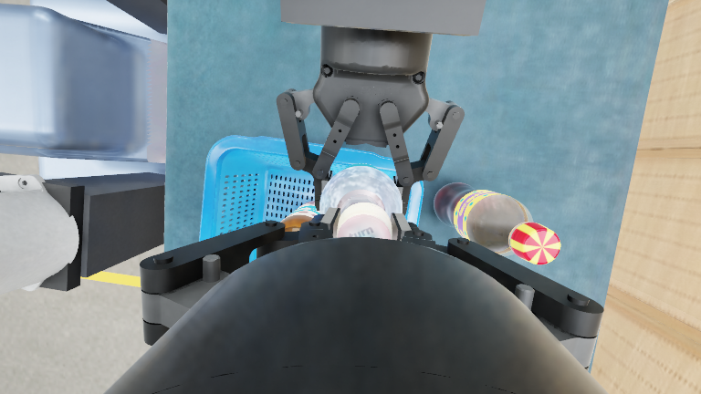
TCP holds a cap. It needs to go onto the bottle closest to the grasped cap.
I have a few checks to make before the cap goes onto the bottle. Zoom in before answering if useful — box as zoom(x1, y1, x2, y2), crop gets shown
zoom(300, 190, 400, 290)
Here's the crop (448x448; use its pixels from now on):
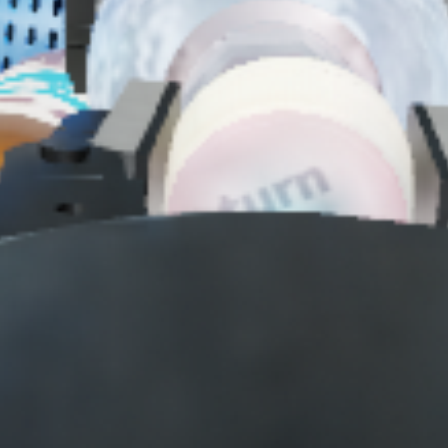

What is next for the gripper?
Swing the cap's rear end 9 deg toward the top of the picture, pivoting on its leading end. Move the cap 2.2 mm to the left and 4.0 mm toward the top of the picture. Then slide it straight on.

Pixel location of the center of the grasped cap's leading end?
(289, 171)

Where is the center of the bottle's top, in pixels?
(271, 132)

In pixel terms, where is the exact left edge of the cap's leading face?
(168, 169)

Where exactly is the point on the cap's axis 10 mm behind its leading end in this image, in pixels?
(287, 201)

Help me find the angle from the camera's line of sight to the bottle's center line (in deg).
11 deg

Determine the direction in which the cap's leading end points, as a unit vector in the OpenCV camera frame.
[0.06, -0.28, 0.96]

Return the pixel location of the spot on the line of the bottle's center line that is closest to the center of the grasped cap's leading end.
(271, 140)
